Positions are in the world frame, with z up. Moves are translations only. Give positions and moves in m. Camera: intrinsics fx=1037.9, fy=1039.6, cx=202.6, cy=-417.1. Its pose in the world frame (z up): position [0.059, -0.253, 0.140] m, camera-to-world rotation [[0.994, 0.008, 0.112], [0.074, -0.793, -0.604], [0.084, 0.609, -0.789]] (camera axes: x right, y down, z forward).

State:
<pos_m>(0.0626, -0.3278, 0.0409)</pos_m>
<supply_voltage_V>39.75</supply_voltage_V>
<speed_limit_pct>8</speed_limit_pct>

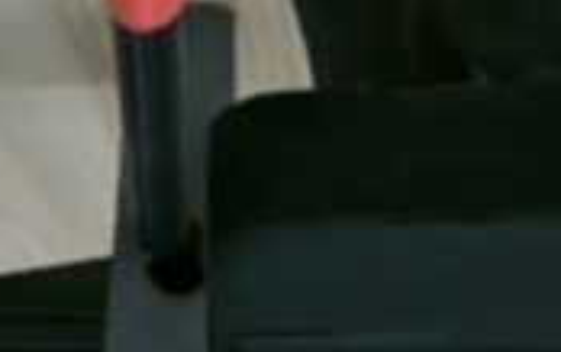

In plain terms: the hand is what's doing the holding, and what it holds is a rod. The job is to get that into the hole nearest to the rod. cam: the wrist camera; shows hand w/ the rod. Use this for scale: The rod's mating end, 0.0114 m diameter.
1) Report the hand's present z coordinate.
0.0409
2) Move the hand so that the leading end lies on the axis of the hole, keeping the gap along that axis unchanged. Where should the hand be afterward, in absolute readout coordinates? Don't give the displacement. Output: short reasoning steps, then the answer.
Now at (0.0626, -0.3278, 0.0409)
Move by (0.0038, 0.0000, 0.0040)
x: 0.0626 + 0.0038 = 0.0664
y: -0.3278 + 0.0000 = -0.3278
z: 0.0409 + 0.0040 = 0.0449
Answer: (0.0664, -0.3278, 0.0449)
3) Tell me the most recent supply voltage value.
39.75 V
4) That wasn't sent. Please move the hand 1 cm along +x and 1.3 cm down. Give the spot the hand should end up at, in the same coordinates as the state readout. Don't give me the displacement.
(0.0726, -0.3278, 0.0279)
